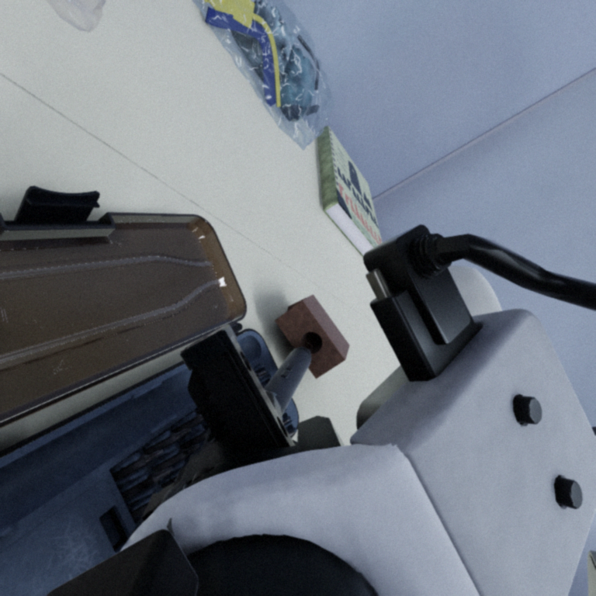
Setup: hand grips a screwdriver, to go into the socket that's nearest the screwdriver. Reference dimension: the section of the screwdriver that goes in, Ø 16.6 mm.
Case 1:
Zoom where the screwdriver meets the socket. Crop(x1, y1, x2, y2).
crop(250, 310, 350, 410)
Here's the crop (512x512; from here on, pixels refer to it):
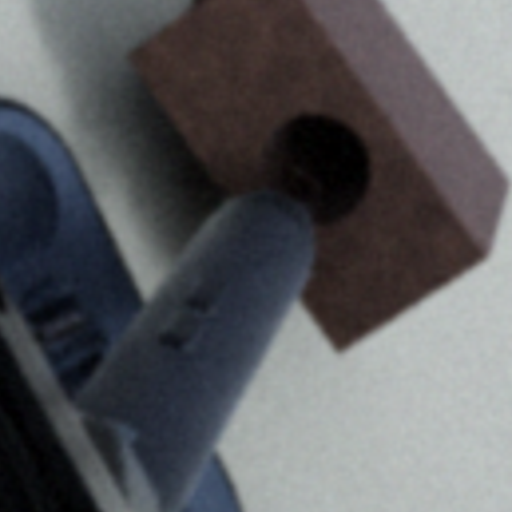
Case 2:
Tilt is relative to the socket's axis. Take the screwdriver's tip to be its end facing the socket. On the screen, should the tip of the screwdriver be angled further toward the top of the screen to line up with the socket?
No
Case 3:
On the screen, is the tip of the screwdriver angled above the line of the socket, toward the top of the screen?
Yes
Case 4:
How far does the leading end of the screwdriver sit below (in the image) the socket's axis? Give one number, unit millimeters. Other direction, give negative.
+3.4
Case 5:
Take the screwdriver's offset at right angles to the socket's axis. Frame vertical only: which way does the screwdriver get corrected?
Toward the top
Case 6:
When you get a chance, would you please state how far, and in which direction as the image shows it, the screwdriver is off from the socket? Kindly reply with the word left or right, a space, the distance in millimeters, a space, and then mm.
left 2.9 mm
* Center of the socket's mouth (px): (314, 170)
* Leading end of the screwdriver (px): (293, 193)
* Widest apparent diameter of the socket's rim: 113 px
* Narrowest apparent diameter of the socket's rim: 109 px
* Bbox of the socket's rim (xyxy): [258, 115, 370, 224]
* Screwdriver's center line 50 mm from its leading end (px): (206, 329)
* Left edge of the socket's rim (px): (258, 167)
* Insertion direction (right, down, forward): [0.22, -0.11, 0.97]
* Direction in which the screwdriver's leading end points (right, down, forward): [0.25, -0.21, 0.95]
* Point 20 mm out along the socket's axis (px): (288, 202)
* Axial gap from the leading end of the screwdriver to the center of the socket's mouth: 1.9 mm
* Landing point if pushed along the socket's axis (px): (295, 190)
